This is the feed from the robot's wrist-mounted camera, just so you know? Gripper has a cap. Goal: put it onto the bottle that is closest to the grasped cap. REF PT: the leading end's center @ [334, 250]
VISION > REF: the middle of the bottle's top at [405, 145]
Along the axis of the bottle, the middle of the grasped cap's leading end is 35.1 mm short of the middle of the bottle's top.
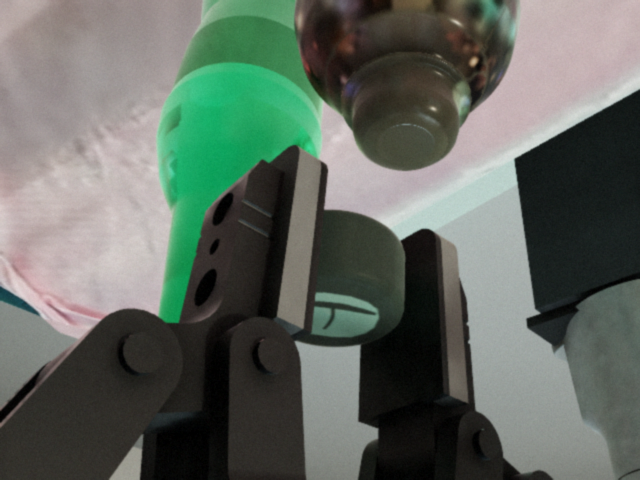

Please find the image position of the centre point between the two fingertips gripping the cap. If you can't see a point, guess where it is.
[346, 240]
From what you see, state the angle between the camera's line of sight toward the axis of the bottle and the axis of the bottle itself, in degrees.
45°
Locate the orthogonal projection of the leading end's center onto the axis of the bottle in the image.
[405, 266]
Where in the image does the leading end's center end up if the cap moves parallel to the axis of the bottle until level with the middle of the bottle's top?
[343, 130]
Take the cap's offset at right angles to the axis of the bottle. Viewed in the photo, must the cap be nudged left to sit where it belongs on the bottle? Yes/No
No
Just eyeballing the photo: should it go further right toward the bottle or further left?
It should go further right.
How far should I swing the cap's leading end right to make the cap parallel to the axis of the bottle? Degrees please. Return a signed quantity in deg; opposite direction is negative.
1
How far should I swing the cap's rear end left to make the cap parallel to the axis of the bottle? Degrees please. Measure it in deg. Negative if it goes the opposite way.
1
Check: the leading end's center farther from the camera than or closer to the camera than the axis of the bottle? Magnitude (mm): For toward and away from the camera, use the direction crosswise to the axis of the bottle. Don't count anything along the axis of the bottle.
Closer, 4.7 mm
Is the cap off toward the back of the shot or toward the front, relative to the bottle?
Toward the front
